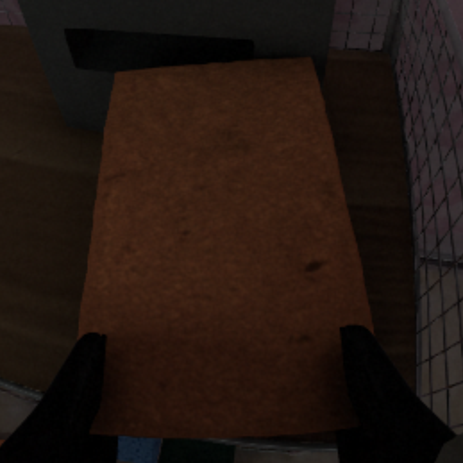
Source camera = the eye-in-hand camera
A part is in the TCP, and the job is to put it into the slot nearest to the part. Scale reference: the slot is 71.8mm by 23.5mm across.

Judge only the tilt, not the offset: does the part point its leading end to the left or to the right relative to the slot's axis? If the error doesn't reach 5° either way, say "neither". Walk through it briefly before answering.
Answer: Leading end at (213, 78)
50 mm back along its center line: (218, 204)
If it were straight, that would be at (183, 204)
The difference has a component of 32.5 px to the right
At about 3.55 px/mm, that's 32.5 / 3.55 = 9.2 mm
Its back end leans asin(9.2 / 50) = 11° that way, so its leading end points to the left
Final answer: Left

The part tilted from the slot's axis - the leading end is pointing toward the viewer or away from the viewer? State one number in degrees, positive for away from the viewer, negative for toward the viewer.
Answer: 4

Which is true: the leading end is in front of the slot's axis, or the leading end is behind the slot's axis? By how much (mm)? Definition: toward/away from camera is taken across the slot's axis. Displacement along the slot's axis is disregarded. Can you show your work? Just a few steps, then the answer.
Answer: Leading end at (213, 78), slot at (156, 57)
Gap along the axis ≈ 7.5 mm
Pushed straight in, it lands at (217, 64)
Its miss has a component of 11.3 px toward the viewer
Scale that way ≈ 1.92 px/mm
Offset = 11.3 / 1.92 = 5.9 mm
Final answer: 5.9 mm in front

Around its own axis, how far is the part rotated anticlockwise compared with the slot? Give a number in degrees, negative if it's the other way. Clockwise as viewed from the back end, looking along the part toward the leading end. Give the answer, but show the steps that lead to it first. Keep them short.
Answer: Across its leading end, its midline runs from (120, 84) to (308, 72)
Matched to the slot, that would run from (119, 83) to (308, 73)
So it's rolled about 1° anticlockwise
Final answer: 1

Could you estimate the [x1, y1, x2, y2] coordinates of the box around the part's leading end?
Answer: [122, 53, 309, 99]

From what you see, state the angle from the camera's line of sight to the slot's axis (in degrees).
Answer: 47

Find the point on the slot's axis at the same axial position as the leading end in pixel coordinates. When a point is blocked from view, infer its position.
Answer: (151, 71)

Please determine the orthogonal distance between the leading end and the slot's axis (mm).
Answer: 22.6
